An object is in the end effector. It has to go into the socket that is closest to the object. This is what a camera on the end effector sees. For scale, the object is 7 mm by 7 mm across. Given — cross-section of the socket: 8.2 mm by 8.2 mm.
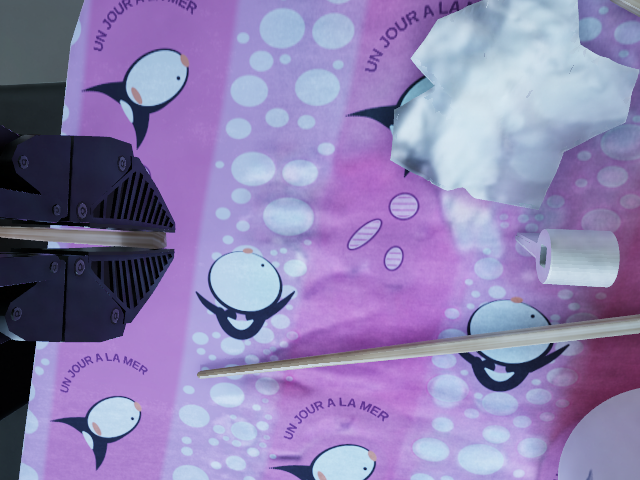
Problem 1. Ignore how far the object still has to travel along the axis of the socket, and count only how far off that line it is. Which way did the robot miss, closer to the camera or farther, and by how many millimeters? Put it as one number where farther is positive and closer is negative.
-9.1 mm

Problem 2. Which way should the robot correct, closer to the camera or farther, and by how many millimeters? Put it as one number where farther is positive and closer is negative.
+9.1 mm

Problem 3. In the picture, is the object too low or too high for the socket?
It's too low in the picture.

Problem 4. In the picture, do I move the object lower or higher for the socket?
Move it higher in the picture.

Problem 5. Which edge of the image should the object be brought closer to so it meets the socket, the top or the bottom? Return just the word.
top

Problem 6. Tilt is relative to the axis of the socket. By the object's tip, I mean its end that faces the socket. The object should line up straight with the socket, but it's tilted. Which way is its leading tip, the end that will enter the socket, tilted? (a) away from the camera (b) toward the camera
b
